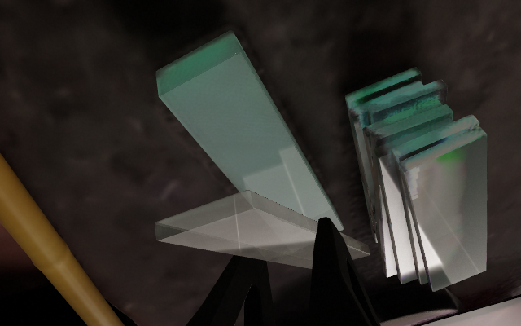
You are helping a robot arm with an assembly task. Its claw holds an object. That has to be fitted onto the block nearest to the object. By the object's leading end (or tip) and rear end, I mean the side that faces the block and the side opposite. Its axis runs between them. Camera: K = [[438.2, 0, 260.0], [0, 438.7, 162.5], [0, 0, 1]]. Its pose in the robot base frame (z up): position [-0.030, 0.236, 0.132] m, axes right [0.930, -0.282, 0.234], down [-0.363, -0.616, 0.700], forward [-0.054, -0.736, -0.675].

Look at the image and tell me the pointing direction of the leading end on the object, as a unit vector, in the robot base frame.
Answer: [0.13, 0.33, -0.93]
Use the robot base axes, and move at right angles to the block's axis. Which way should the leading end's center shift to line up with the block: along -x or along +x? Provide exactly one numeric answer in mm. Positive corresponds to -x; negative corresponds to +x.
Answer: 0
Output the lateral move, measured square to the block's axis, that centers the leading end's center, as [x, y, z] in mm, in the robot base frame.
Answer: [0.1, -3.7, 0.0]
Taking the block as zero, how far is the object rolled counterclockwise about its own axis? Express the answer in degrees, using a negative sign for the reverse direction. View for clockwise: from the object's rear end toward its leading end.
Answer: +7
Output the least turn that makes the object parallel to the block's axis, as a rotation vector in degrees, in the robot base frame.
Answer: [-19, 8, 0]
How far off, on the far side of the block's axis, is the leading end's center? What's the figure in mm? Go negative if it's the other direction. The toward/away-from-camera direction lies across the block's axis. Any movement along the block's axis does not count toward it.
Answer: -4
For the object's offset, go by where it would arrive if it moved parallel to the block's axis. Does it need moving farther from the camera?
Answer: Yes.
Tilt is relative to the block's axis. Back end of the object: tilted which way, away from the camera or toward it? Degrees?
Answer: Away from the camera, 20°
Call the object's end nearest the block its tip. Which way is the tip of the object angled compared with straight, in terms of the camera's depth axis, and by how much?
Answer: Toward the camera, 20°
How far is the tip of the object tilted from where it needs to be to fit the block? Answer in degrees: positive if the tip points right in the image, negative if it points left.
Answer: +7°
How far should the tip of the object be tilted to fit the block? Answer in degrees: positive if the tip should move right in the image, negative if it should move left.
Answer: -7°
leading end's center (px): (291, 236)
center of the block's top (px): (272, 178)
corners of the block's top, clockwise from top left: (155, 96), (240, 49), (345, 229), (291, 254)
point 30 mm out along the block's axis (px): (293, 237)
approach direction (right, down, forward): [-0.23, -0.70, 0.68]
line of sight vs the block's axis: 50°
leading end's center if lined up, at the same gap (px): (294, 241)
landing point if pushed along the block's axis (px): (269, 172)
